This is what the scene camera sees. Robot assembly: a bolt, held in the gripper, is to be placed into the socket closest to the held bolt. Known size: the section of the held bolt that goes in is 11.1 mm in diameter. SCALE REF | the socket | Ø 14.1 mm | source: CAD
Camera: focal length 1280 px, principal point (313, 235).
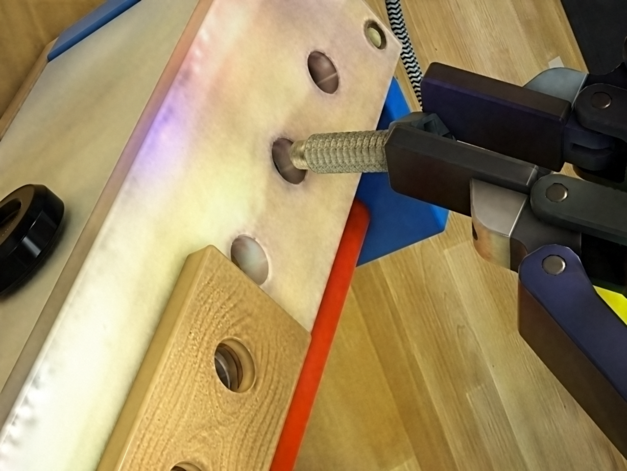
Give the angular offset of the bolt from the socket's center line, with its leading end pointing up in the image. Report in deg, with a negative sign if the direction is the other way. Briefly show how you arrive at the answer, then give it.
Leading end at (298, 154)
30 mm back along its center line: (376, 150)
If it were straight, that would be at (377, 115)
The difference has a component of 31.0 px down in the image
At about 3.7 px/mm, that's 31.0 / 3.7 = 8.4 mm
Its tail end leans asin(8.4 / 30) = 16° that way, so its leading end points up in the image
Answer: +16
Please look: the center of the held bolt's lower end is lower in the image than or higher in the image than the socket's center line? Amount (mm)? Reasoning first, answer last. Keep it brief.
Leading end at (298, 154), socket at (289, 160)
Gap along the axis ≈ 4.2 mm
Pushed straight in, it lands at (288, 159)
Its miss has a component of 1.3 px up in the image
Scale that way ≈ 3.47 px/mm
Offset = 1.3 / 3.47 = 0.4 mm
Answer: higher, 0.4 mm
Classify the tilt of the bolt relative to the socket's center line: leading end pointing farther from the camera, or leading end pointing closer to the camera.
farther
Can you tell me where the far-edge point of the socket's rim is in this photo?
(303, 153)
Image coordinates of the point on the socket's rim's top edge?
(278, 138)
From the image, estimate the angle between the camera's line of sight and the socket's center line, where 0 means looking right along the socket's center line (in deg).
52°
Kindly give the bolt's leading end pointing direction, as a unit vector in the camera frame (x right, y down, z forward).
[-0.70, -0.01, 0.71]
